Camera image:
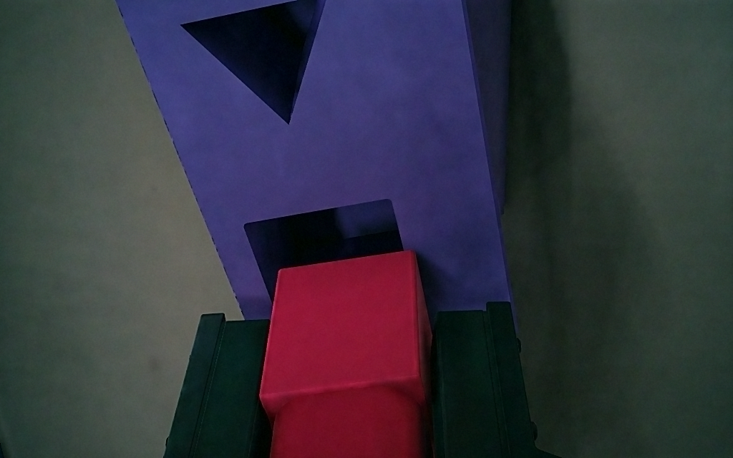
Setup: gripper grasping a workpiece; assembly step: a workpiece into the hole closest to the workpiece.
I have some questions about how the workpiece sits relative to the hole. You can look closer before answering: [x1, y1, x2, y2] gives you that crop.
[120, 18, 560, 458]
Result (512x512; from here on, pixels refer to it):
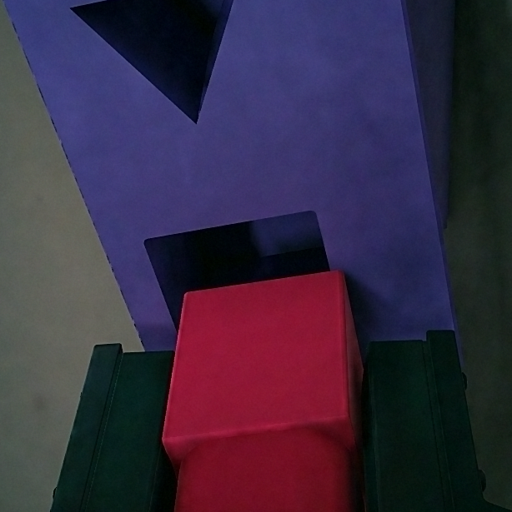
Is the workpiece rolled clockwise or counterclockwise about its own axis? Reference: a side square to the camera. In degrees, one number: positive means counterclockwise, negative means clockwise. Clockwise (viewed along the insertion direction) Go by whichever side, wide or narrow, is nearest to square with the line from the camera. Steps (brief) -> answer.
Across its leading end, its midline runs from [203, 352] to [355, 331]
Square to the camera, that would run from [200, 339] to [356, 345]
So it's rolled about 13° counterclockwise
=> 13
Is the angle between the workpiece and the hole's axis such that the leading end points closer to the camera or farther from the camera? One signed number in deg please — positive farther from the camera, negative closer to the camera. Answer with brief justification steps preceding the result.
Leading end at [278, 342]
30 mm back along its center line: [274, 455]
If it were straight, that would be at [274, 455]
The difference has a component of 0.9 px closer to the camera
At about 3.91 px/mm, that's 0.9 / 3.91 = 0.2 mm
Its tail end leans asin(0.2 / 30) = 0° that way
=> 0
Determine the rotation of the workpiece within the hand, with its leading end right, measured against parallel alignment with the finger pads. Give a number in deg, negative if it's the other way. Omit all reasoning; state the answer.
0
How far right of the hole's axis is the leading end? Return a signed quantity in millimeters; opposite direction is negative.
6.3
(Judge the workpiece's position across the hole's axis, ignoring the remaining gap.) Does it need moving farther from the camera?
No.
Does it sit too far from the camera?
Yes.
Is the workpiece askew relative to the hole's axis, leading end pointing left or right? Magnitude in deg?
0°
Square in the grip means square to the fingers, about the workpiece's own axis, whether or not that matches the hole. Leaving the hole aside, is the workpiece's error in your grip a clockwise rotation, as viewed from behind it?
No
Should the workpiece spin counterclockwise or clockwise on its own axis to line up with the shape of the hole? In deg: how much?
Counterclockwise, 1°
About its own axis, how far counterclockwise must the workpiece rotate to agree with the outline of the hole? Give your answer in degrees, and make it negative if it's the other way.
1
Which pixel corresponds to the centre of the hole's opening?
[249, 294]
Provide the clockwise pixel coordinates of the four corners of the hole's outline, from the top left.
[142, 239], [315, 209], [348, 345], [190, 369]
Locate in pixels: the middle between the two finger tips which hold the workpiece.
[274, 376]
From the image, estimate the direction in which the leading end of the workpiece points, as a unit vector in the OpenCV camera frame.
[0.02, -0.58, 0.81]
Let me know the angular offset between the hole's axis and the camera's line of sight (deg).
39°
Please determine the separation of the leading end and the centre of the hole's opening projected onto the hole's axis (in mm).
0.5 mm
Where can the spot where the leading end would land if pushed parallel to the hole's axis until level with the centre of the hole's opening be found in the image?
[278, 340]
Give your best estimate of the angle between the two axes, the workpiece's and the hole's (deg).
0°
